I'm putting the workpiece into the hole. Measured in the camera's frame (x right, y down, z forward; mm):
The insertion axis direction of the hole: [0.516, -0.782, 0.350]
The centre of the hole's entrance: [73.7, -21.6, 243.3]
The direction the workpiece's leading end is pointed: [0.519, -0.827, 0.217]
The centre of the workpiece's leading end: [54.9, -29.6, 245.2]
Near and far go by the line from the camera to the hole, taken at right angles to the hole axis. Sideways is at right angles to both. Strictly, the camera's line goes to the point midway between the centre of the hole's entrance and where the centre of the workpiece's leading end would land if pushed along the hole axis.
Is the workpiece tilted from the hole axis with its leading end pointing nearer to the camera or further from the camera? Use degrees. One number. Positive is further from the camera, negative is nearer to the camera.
-8
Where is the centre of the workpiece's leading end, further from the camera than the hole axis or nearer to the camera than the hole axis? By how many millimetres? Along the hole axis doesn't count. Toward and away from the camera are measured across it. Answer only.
Nearer, 1 mm
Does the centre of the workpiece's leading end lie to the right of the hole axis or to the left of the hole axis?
Left
